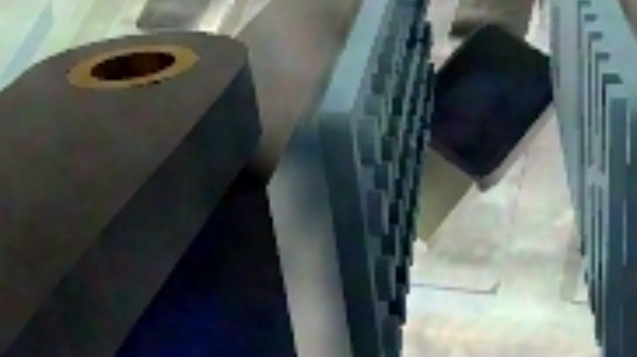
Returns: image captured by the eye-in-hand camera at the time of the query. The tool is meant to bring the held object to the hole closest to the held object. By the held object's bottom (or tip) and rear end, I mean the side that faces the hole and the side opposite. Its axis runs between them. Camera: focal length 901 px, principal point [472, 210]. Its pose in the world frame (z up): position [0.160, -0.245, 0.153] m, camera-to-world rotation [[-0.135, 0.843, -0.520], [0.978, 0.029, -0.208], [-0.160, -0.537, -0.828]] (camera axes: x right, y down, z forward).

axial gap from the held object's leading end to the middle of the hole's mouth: 6 mm
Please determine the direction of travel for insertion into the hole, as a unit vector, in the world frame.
[0.00, 0.00, -1.00]
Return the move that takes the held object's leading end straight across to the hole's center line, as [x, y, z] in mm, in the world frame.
[0.3, -2.6, 0.0]
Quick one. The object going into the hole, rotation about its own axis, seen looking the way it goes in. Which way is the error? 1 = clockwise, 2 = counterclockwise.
1
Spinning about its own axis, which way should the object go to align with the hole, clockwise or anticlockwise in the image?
It should go anticlockwise.
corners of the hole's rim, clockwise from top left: [414, 74], [542, 80], [498, 291], [352, 275]
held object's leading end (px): [463, 145]
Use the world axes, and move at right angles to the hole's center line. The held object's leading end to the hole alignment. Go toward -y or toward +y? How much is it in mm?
-y, 3 mm
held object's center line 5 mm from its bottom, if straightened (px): [456, 122]
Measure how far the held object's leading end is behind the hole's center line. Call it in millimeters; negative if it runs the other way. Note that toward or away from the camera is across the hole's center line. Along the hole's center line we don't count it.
-1
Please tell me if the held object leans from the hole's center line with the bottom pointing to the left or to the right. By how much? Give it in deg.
left, 2°
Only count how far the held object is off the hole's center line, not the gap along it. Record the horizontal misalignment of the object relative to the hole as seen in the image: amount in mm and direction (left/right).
3 mm right
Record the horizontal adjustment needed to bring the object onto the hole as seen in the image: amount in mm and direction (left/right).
3 mm left
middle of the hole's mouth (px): [452, 173]
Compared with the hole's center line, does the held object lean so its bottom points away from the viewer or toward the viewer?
away
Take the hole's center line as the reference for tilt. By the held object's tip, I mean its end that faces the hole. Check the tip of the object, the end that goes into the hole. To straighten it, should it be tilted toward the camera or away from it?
Toward the camera
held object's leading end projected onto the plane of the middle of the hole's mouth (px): [470, 171]
